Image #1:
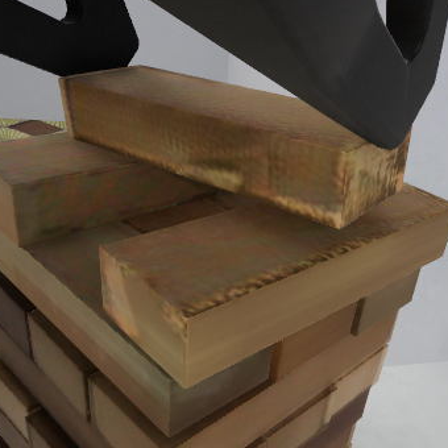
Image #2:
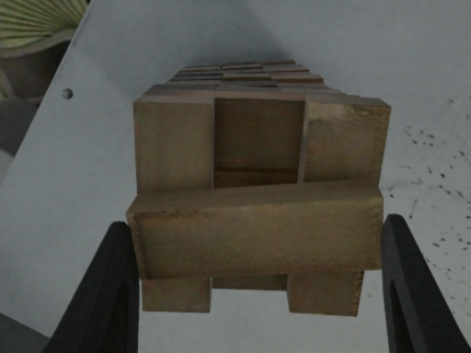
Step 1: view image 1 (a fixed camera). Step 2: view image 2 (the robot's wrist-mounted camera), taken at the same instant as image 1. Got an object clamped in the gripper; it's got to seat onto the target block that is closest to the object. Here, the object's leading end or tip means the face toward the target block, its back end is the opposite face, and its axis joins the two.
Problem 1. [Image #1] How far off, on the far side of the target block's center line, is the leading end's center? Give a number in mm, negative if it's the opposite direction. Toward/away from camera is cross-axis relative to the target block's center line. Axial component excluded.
0.9
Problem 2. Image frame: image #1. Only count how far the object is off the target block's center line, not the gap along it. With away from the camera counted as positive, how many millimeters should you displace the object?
-0.9 mm
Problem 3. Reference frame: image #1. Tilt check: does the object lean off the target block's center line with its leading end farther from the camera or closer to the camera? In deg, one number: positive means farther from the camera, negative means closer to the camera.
-1
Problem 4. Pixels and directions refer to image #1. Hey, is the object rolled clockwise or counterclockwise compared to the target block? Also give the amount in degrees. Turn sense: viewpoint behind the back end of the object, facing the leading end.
8° counterclockwise
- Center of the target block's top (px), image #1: x=209, y=232
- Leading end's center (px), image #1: x=220, y=161
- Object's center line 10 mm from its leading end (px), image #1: x=220, y=111
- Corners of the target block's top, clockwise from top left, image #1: x=127, y=219, x=209, y=197, x=291, y=244, x=209, y=276
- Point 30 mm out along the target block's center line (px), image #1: x=220, y=88
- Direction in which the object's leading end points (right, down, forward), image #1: [-0.04, 0.84, 0.53]
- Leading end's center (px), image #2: x=255, y=219
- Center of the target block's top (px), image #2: x=253, y=203
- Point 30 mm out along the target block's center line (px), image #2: x=257, y=247
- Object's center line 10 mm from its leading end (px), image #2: x=254, y=236
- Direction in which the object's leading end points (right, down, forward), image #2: [0.09, -0.38, 0.92]
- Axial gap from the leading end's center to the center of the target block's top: 15.5 mm
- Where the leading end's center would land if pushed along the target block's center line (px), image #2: x=254, y=199
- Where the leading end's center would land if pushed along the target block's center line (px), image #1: x=215, y=230
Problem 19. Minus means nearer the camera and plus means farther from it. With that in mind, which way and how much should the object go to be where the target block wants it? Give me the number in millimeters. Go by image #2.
+1.5 mm
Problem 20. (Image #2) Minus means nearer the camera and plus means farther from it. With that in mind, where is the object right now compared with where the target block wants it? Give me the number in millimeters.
-1.5 mm
